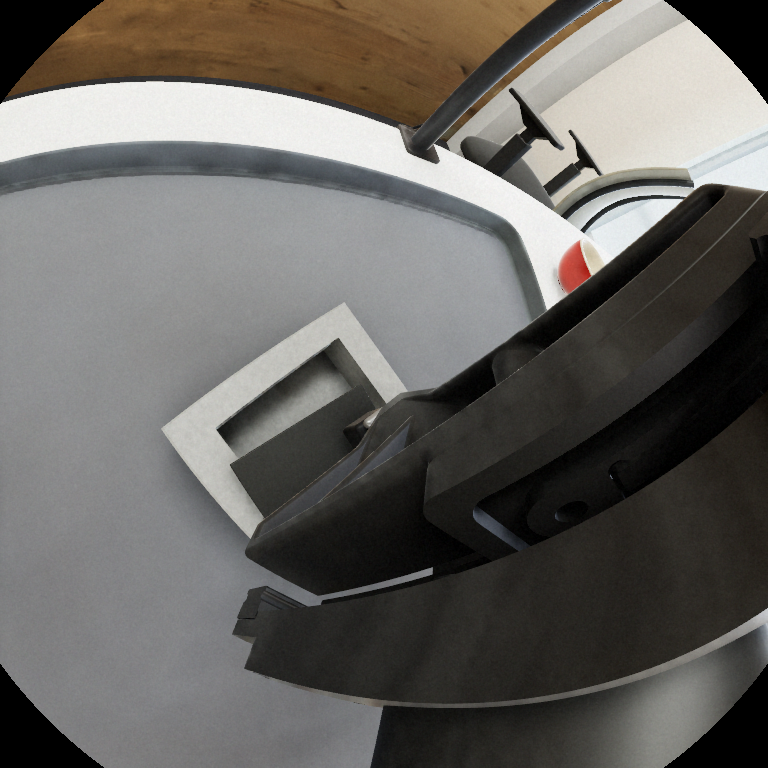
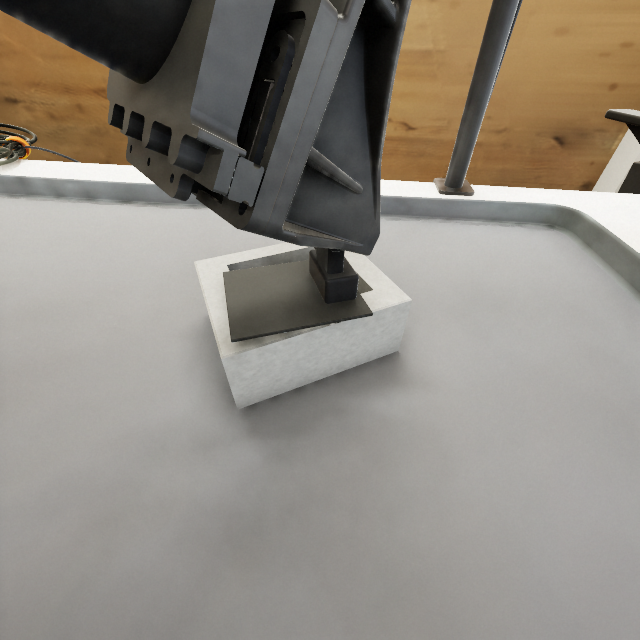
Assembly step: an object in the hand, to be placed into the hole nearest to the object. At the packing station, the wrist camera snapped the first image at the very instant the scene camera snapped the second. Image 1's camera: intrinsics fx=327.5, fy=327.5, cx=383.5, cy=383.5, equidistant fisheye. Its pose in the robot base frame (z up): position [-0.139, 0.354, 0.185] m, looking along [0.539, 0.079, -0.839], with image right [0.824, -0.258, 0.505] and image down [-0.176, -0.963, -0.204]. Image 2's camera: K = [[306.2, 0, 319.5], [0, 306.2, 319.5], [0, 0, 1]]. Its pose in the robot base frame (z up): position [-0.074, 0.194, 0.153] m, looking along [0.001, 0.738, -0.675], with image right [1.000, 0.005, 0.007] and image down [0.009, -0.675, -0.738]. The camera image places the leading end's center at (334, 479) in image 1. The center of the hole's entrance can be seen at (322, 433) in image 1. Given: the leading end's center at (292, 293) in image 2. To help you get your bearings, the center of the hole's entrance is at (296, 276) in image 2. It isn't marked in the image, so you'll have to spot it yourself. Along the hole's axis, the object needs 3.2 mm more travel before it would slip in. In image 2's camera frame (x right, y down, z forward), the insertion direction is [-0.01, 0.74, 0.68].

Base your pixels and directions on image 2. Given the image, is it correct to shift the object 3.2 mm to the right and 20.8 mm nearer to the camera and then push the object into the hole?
Not yet. That move goes the wrong way. Turn the object 8° anticlockwise, as seen from its back end. Shift the object 3.2 mm to the right and 20.8 mm further from the camera. Then slide it straight in.
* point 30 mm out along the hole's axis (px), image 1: (349, 427)
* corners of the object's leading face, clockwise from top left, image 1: (229, 464), (359, 384), (419, 485), (310, 578)
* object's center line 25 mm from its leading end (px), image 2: (290, 253)
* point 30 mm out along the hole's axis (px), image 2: (294, 231)
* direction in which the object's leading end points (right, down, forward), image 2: [-0.02, 0.75, 0.66]
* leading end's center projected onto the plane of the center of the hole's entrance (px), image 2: (292, 298)
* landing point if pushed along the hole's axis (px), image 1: (332, 478)
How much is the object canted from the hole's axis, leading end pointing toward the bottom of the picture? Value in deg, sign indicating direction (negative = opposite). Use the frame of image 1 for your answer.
1
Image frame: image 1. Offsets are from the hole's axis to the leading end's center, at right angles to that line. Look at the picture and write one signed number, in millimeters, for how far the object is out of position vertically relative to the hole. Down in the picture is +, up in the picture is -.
+20.6 mm
